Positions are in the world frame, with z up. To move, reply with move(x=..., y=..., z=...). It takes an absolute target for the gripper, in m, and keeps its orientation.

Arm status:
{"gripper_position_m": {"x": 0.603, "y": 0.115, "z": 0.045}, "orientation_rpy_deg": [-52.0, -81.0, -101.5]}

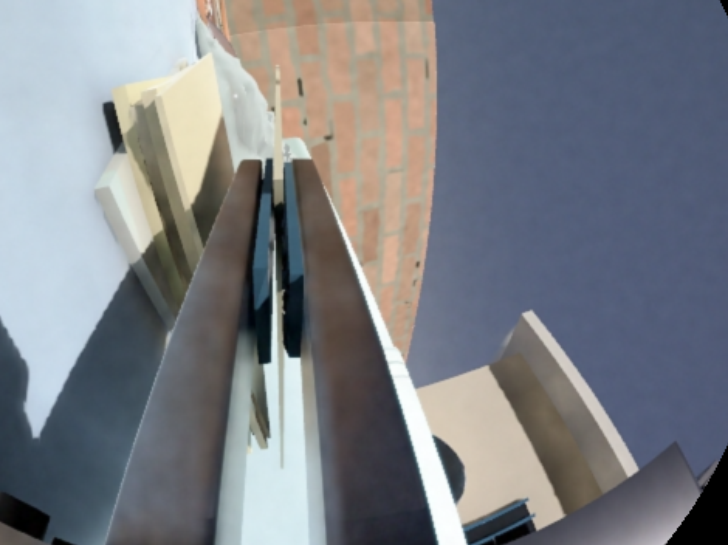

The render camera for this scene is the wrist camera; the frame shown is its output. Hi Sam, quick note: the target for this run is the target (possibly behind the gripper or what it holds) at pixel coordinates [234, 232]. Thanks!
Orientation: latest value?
[-52.0, -81.0, -101.5]
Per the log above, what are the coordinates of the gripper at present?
{"x": 0.603, "y": 0.115, "z": 0.045}
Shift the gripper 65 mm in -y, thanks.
move(x=0.603, y=0.050, z=0.045)
